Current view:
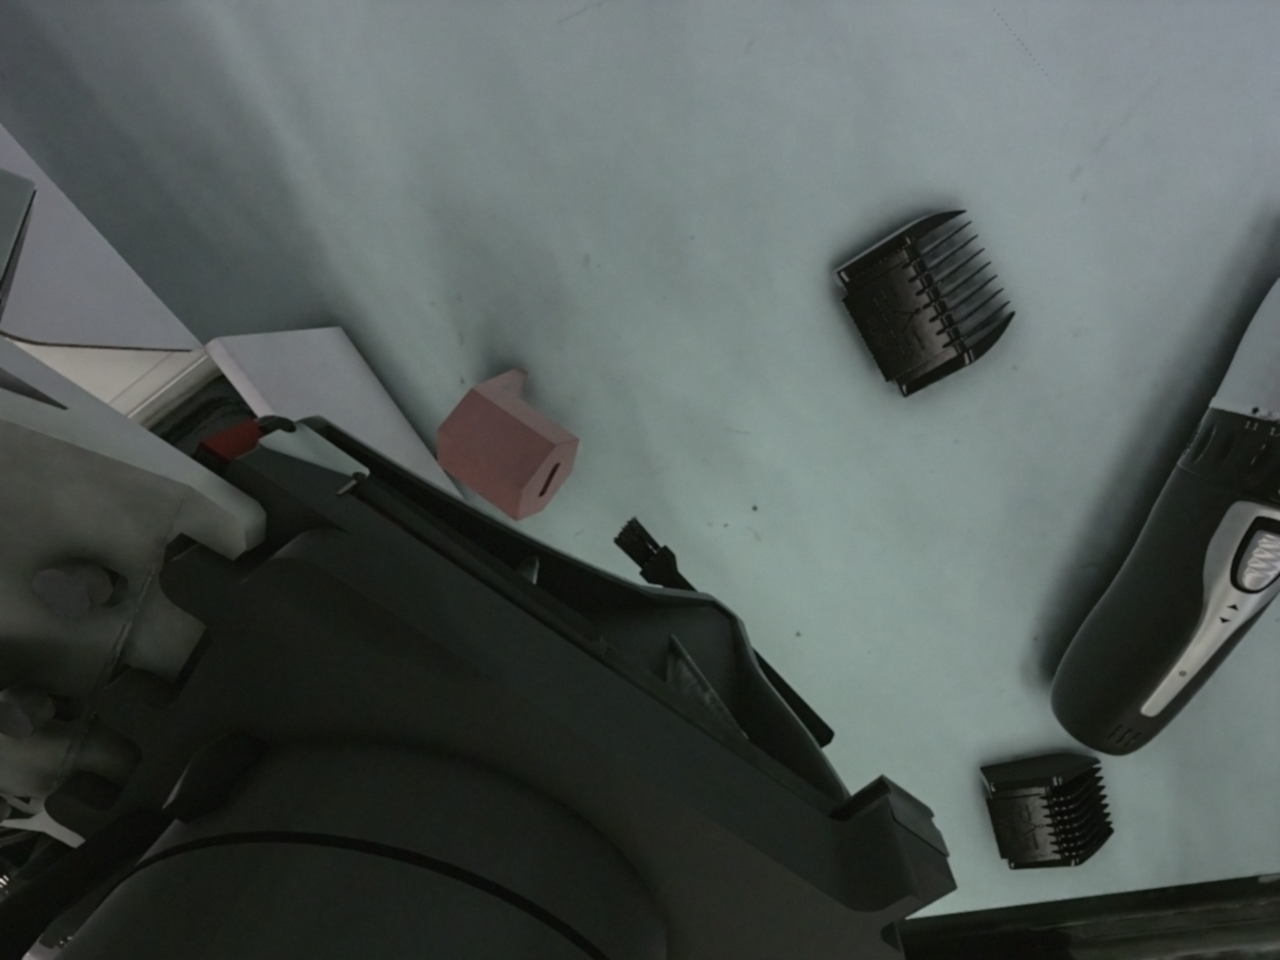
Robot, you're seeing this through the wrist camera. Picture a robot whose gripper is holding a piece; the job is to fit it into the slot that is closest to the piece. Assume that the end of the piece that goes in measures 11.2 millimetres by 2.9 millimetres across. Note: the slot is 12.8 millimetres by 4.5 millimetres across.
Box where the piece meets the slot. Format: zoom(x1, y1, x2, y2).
zoom(480, 370, 750, 640)
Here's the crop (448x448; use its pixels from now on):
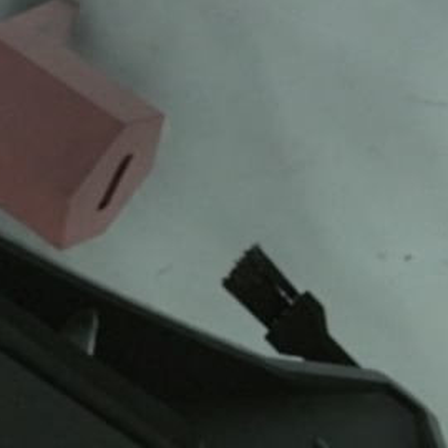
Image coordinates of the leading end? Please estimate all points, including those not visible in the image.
(234, 261)
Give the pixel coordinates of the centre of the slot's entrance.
(114, 182)
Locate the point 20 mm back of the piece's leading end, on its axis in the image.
(314, 344)
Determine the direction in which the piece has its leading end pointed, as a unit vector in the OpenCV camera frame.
[-0.69, -0.70, 0.21]
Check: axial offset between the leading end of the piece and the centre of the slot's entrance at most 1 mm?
No
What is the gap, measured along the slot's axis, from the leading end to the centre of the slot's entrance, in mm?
27.9 mm
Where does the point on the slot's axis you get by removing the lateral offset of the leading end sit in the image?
(236, 267)
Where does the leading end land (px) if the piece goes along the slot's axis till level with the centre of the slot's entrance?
(110, 175)
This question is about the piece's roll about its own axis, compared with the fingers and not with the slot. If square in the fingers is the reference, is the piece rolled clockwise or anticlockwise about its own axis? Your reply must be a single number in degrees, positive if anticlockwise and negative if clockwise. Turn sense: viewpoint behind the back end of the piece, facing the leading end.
15
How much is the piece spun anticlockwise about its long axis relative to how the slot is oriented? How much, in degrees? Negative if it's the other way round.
15
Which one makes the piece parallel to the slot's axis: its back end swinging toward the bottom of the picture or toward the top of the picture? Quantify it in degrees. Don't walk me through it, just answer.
Up, 11 degrees
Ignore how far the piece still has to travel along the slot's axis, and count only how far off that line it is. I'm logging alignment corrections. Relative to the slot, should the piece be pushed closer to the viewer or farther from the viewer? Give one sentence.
It should be pushed farther from the viewer.
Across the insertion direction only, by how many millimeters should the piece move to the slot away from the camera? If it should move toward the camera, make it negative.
+4.4 mm
